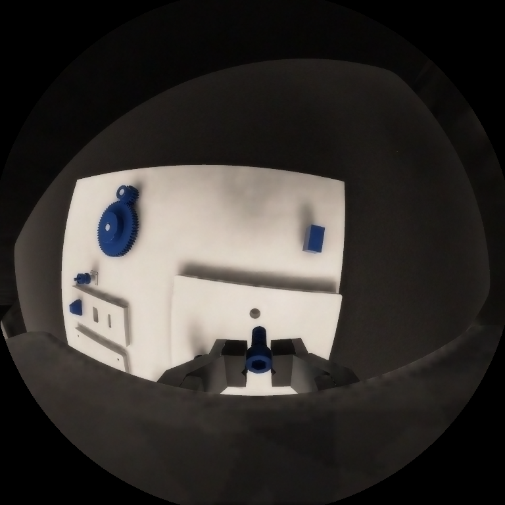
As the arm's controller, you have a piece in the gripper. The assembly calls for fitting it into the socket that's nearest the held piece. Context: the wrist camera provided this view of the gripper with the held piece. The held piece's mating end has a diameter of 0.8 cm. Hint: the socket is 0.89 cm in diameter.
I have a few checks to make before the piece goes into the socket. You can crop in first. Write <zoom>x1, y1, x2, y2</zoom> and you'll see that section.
<zoom>190, 280, 290, 380</zoom>
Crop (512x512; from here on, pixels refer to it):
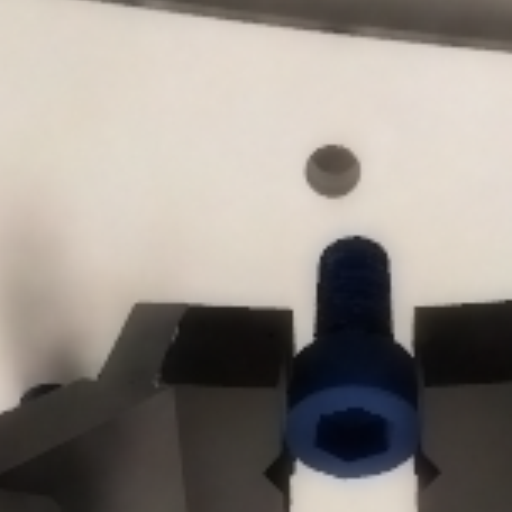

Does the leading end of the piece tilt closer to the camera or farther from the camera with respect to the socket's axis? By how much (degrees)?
12.7 degrees closer

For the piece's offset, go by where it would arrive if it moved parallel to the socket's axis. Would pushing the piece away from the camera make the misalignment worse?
No
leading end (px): (354, 262)
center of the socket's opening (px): (332, 171)
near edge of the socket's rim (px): (334, 144)
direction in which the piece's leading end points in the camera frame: [0.03, -0.17, 0.99]
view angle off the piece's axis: 34.6 degrees
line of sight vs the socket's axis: 16.3 degrees
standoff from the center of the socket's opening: 47 mm
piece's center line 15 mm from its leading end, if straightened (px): (353, 316)
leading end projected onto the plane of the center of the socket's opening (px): (354, 155)
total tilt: 12.8 degrees
